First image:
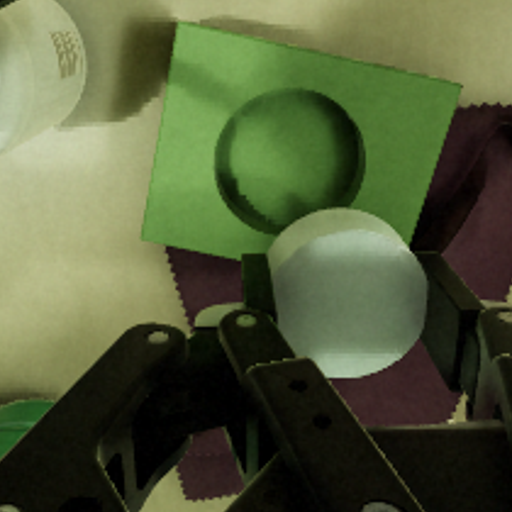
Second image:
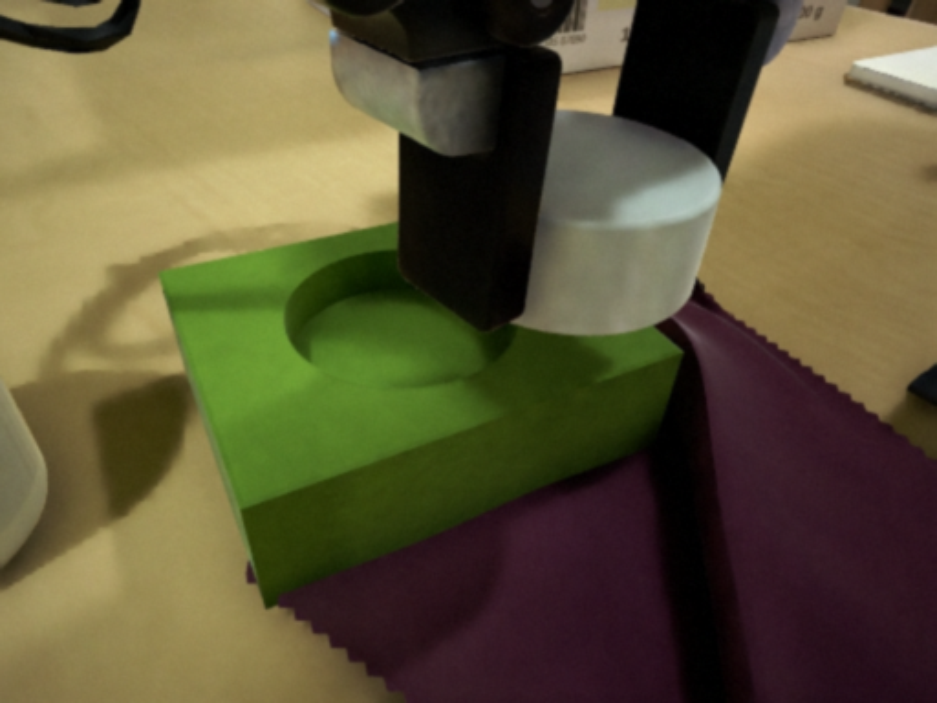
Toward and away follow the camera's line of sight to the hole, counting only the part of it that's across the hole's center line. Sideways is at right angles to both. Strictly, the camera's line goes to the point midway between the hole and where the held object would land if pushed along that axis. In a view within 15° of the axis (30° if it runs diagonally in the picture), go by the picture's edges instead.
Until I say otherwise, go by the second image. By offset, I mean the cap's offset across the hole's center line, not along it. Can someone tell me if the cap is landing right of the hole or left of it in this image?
It's landing right of it.
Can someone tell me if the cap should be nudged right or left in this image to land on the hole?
It should be nudged left.
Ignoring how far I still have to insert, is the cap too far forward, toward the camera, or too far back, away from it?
It's too far forward.
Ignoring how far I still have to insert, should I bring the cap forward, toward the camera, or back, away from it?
I should bring it back.
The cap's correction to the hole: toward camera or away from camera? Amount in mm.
Away from camera, 12.3 mm.
